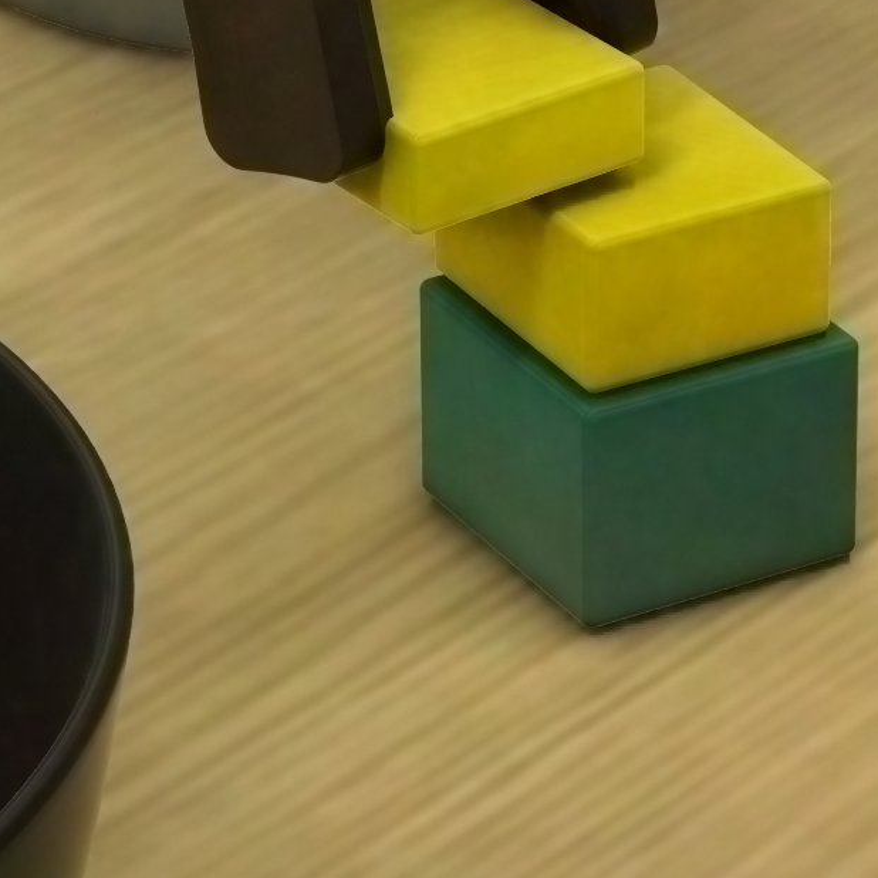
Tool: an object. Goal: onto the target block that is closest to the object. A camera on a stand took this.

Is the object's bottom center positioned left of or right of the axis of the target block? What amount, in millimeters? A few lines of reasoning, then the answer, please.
Bottom at (437, 143), target block at (630, 149)
Gap along the axis ≈ 2.2 mm
Pushed straight on, it lands at (437, 163)
Its miss has a component of 192.9 px left
Scale that way ≈ 10.09 px/mm
Offset = 192.9 / 10.09 = 19.1 mm
So: 19.1 mm left
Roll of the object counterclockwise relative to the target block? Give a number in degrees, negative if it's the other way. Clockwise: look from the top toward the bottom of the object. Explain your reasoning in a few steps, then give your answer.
Across its bottom, its midline runs from (320, 182) to (551, 105)
Matched to the target block, that would run from (311, 175) to (560, 111)
So it's rolled about 7° counterclockwise
So: 7
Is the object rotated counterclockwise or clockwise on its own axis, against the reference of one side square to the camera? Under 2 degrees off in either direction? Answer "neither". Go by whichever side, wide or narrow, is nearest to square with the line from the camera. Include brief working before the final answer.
Across its bottom, its midline runs from (320, 182) to (551, 105)
Square to the camera, that would run from (295, 145) to (579, 140)
So it's rolled about 35° counterclockwise
So: counterclockwise
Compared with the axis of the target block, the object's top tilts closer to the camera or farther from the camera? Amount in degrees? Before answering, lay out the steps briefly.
If it were straight, the object would be seen about 64° from end-on
It's seen about 64° from end-on
Its top leans 64 - 64 = 0°
So: 0 degrees
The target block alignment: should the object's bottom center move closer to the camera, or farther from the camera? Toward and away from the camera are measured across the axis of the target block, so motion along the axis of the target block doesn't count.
farther
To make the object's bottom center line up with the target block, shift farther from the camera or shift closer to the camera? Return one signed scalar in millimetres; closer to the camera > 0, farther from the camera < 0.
-2.9
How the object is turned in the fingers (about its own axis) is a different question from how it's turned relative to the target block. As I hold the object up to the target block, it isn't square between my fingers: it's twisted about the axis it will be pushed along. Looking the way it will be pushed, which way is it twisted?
Clockwise
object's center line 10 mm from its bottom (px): (435, 52)
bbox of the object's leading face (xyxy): [228, 50, 649, 241]
